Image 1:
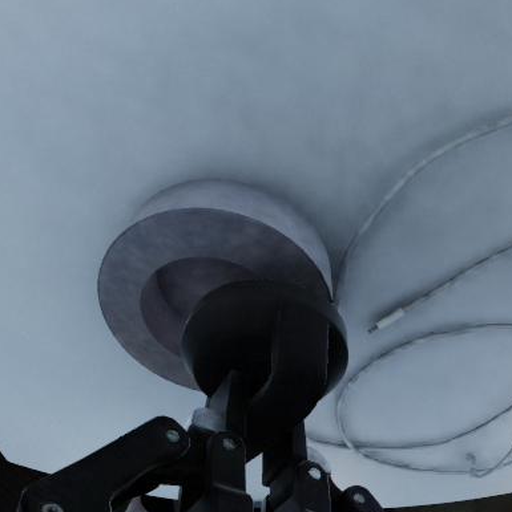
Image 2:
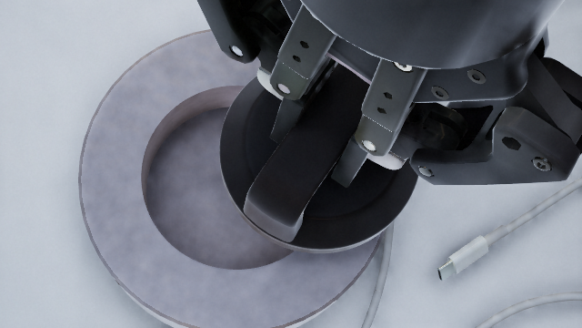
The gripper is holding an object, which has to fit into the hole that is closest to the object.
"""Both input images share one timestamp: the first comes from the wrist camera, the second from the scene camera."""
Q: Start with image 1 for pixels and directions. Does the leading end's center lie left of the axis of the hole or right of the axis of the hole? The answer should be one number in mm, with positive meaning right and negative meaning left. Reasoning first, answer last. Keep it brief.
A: Leading end at x=265, y=341, hole at x=210, y=317
Gap along the axis ≈ 21.2 mm
Pushed straight in, it lands at x=269, y=313
Its miss has a component of 56.8 px right
Scale that way ≈ 1.93 px/mm
Offset = 56.8 / 1.93 = 29.4 mm
Answer: 29.4
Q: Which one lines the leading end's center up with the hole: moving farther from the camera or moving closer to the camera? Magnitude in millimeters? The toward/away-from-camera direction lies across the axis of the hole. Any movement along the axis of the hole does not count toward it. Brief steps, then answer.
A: Image 1: leading end at x=265, y=341, hole at x=210, y=317
Image 2: leading end at x=318, y=156, hole at x=237, y=175
Let g be the gap along the axis, d the offset away from image 1's camera, and s the offset to the right in image 1
s ≈ 29.4 mm
In image 1 it looks 4.0 mm out along the axis: 0.67 g + 0.74 d - 0.07 s = 4.0
In image 2 it looks 9.7 mm out along the axis: 0.22 g - 0.96 d - 0.19 s = 9.7
Solving: g = 21.2 mm, d = -11.1 mm
Answer: farther, 11.1 mm
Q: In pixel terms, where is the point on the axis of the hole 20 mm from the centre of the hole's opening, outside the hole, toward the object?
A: x=203, y=343
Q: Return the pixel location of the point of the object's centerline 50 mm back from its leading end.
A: x=254, y=426
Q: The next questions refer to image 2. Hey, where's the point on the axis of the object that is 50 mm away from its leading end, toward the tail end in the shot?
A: x=331, y=124
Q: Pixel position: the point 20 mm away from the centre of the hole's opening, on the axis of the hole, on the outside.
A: x=238, y=163
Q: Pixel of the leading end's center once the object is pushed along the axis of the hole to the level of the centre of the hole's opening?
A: x=313, y=169
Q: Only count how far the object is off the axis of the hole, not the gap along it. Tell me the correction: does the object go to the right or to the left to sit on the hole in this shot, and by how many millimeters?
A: To the left, 31.3 millimeters
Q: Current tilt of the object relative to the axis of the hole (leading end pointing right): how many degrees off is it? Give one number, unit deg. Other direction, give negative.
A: 1
